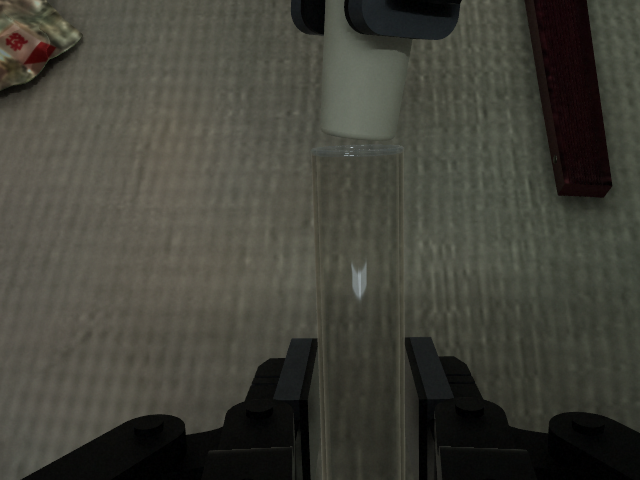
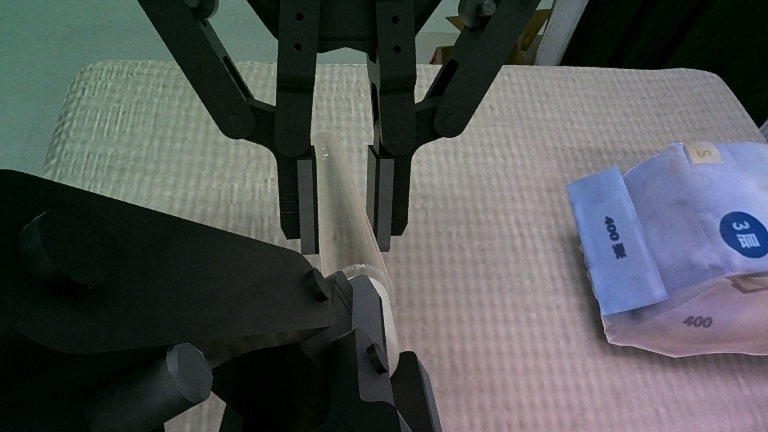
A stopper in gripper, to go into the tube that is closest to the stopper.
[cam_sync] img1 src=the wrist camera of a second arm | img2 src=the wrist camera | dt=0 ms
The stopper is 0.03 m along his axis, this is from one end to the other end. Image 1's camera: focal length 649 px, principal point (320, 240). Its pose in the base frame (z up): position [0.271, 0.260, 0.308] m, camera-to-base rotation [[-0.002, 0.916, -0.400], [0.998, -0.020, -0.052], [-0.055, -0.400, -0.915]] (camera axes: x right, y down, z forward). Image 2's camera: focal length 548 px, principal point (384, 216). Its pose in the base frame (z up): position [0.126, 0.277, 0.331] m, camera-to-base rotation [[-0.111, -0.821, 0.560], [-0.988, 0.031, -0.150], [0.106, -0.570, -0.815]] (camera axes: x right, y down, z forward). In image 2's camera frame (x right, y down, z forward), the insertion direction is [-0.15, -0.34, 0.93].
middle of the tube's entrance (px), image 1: (357, 147)
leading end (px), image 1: (357, 136)
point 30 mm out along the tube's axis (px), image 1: (354, 2)
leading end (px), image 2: (360, 300)
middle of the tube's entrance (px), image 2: (359, 296)
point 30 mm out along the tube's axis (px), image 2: (373, 356)
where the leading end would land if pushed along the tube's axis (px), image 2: (359, 296)
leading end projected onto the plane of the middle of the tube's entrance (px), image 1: (357, 147)
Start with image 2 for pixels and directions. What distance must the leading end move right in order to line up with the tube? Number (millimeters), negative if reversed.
0.0
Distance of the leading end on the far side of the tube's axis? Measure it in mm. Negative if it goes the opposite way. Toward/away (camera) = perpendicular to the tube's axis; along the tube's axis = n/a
-0.1
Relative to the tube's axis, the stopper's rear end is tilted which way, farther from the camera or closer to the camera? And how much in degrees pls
closer, 4 degrees
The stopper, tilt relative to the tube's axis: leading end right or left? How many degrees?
right, 7 degrees
